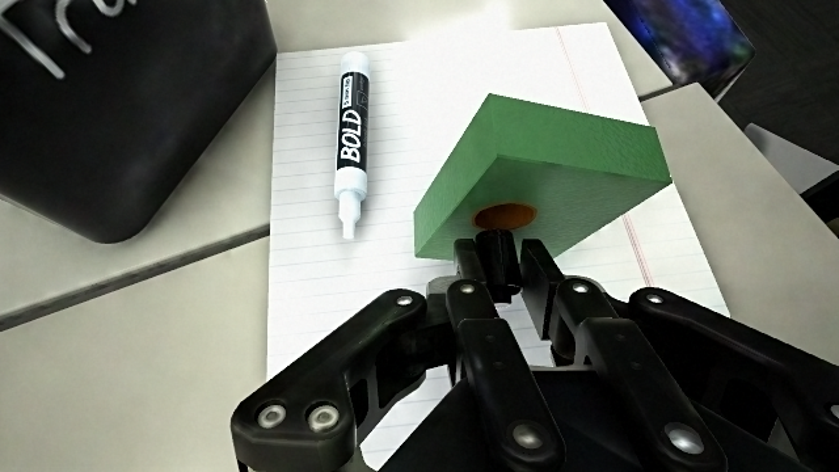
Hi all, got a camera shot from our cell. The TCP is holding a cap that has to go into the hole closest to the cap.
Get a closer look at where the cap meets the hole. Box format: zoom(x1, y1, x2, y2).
zoom(430, 210, 580, 360)
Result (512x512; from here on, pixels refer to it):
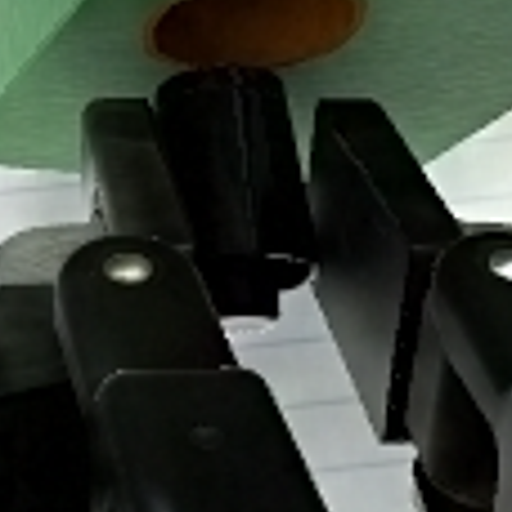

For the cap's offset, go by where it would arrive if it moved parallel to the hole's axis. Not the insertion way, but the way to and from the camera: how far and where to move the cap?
11 mm closer to the camera

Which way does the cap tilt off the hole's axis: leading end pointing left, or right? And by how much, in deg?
Right, 1°
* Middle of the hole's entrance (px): (252, 27)
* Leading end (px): (218, 88)
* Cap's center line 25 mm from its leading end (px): (237, 297)
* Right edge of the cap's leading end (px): (284, 82)
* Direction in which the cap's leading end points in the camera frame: [-0.01, -0.92, 0.40]
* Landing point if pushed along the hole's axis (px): (216, 72)
